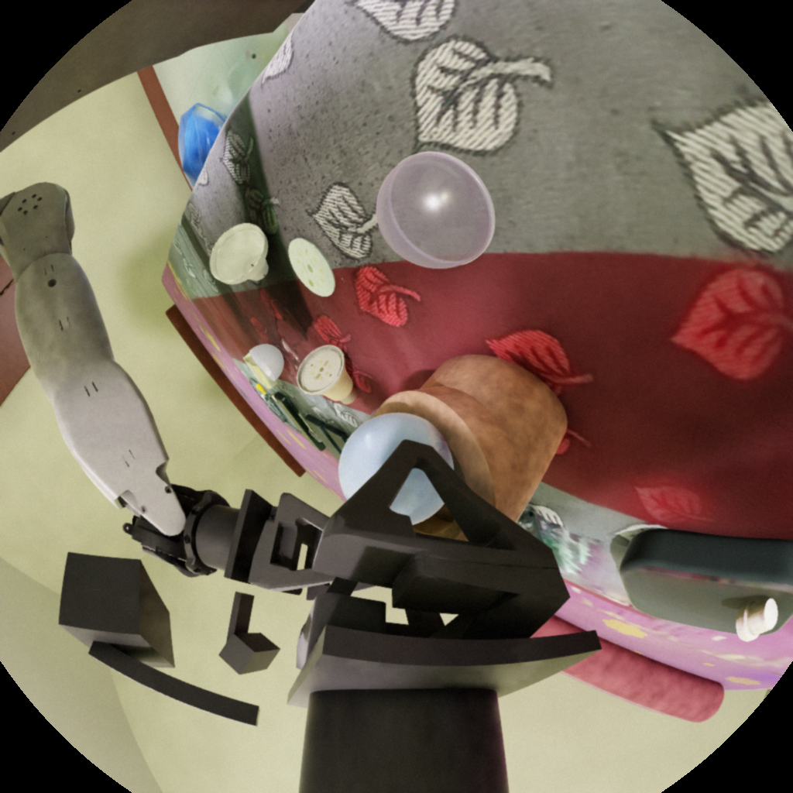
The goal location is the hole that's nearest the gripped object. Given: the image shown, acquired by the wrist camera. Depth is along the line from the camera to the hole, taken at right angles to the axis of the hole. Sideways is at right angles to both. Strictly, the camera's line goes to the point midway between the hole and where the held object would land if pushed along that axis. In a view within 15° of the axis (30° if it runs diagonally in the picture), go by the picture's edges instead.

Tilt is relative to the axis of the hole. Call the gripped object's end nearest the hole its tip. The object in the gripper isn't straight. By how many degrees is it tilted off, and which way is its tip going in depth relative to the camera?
6°, tip away from the camera
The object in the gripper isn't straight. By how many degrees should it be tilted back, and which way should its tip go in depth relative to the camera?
6°, tip toward the camera
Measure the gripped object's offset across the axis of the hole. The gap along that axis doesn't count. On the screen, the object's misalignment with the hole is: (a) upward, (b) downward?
(a) upward
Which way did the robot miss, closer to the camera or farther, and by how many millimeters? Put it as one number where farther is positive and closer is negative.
-8.6 mm
